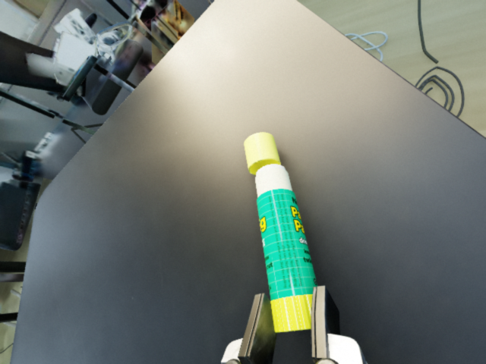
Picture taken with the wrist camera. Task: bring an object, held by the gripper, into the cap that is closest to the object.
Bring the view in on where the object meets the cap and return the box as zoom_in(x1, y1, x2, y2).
zoom_in(190, 110, 390, 310)
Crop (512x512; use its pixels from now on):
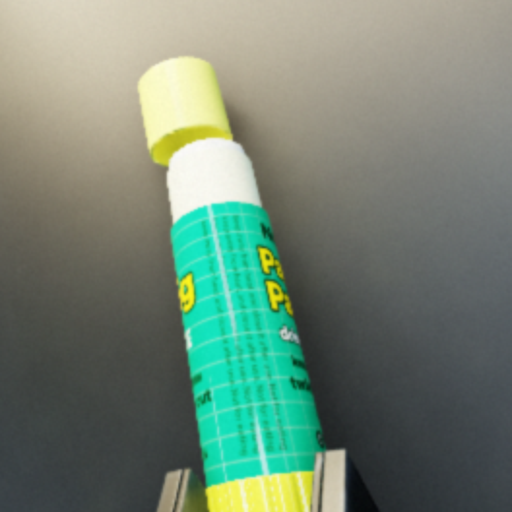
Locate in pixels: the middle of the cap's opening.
(191, 147)
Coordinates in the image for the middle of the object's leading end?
(206, 160)
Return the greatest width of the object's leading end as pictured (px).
77 px
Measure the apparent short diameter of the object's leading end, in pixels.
43 px
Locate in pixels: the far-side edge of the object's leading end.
(210, 180)
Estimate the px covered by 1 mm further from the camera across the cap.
1.3
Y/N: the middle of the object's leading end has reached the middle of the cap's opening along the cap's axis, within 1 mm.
No
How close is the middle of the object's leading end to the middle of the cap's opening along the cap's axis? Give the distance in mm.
15 mm
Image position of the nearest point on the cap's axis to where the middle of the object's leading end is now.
(199, 185)
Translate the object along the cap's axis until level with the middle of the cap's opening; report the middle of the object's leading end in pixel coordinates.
(197, 121)
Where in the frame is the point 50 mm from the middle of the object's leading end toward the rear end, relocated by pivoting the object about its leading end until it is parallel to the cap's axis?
(241, 312)
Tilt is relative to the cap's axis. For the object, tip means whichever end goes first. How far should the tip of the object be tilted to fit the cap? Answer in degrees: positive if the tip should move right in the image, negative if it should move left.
-1.7°
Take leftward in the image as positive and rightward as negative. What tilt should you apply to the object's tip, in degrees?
1.7°
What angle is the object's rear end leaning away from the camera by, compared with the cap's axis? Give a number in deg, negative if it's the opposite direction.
-6.8
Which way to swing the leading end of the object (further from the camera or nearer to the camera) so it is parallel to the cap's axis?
Nearer
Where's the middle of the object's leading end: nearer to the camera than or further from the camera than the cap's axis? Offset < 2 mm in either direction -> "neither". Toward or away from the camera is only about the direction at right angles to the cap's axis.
Nearer
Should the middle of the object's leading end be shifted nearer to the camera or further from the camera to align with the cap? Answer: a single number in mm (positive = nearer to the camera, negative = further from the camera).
-17
